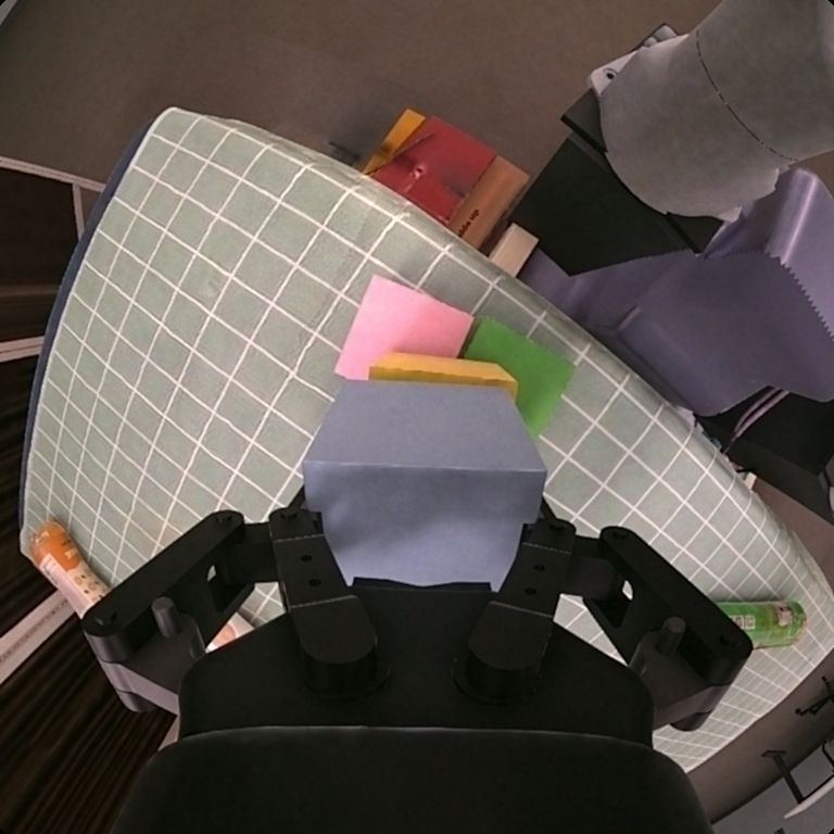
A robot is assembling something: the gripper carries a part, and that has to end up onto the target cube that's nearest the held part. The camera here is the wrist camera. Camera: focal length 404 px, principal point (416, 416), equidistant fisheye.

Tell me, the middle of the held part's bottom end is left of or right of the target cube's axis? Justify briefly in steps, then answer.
Leading end at (423, 452), target cube at (435, 445)
Gap along the axis ≈ 9.0 mm
Pushed straight on, it lands at (424, 446)
Its miss has a component of 11.2 px left
Scale that way ≈ 2.08 px/mm
Offset = 11.2 / 2.08 = 5.4 mm
So: Left
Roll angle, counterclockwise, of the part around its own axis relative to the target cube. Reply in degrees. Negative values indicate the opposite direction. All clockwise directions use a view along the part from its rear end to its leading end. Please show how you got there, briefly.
Across its leading end, its midline runs from (348, 449) to (498, 456)
Matched to the target cube, that would run from (348, 445) to (497, 459)
So it's rolled about 3° counterclockwise
So: 3
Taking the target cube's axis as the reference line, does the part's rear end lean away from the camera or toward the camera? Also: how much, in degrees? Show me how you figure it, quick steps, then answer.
If it were straight, the part would be seen about 19° from end-on
It's seen about 29° from end-on
Its rear end leans 29 - 19 = 10° away from the camera, so its leading end points toward the camera
So: Away, 10 degrees
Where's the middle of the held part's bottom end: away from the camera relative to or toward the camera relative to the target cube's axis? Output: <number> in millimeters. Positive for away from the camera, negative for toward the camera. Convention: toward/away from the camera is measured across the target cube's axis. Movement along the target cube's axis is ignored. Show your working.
Leading end at (423, 452), target cube at (435, 445)
Gap along the axis ≈ 9.0 mm
Pushed straight on, it lands at (424, 446)
Its miss has a component of 1.6 px away from the camera
Scale that way ≈ 1.97 px/mm
Offset = 1.6 / 1.97 = 0.8 mm
So: 0.8
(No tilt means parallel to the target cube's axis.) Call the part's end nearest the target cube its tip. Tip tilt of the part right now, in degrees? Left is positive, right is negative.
+2°
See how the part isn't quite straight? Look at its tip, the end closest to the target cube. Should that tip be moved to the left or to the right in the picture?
Right
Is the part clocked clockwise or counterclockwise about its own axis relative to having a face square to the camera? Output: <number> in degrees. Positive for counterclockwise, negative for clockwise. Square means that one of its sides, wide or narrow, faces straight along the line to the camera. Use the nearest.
-1
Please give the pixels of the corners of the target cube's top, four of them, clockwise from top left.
(368, 365), (518, 381), (495, 517), (359, 503)
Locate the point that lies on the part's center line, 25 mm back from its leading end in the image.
(422, 483)
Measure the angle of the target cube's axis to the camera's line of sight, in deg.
18 degrees
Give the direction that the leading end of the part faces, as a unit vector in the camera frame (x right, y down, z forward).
[0.03, -0.41, 0.91]
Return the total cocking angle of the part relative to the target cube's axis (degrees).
10 degrees
